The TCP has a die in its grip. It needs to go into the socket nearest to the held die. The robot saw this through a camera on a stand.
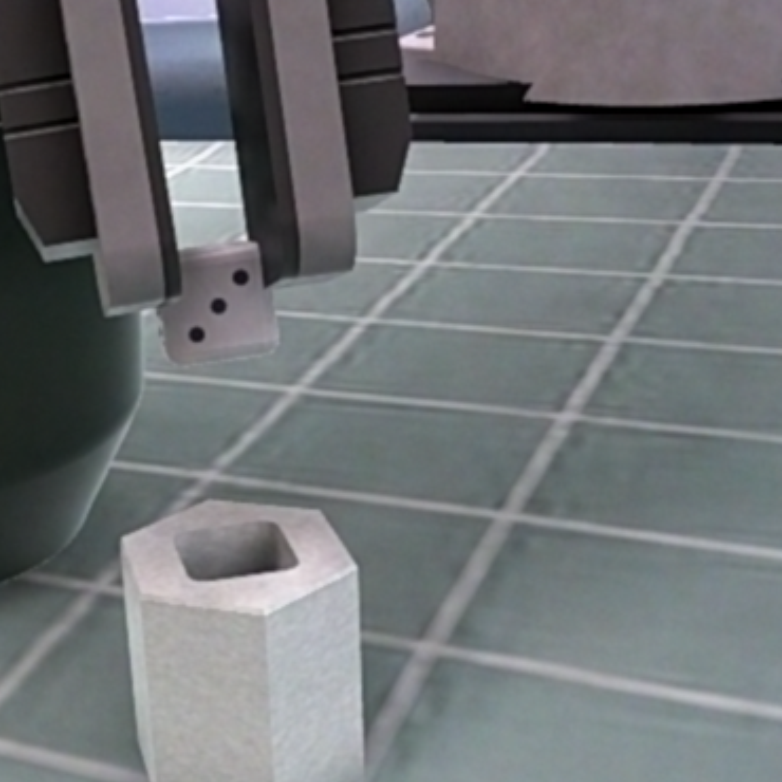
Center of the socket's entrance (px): x=234, y=550
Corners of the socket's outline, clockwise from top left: x=169, y=533, x=275, y=518, x=304, y=568, x=190, y=584
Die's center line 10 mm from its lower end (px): x=207, y=260
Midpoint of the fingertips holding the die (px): x=209, y=213
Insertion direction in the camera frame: [0.11, 0.93, 0.35]
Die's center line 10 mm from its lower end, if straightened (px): x=214, y=263
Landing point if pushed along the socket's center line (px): x=232, y=557
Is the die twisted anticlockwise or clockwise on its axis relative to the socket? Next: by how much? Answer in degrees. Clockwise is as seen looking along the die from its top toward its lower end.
5 degrees clockwise
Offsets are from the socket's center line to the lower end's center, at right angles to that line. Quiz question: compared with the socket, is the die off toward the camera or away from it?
Toward it
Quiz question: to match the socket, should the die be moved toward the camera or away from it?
Away from it
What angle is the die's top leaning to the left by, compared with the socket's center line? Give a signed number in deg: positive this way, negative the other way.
4
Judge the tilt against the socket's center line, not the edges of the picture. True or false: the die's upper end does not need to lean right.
false
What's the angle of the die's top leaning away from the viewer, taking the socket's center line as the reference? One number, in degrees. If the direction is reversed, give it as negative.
14
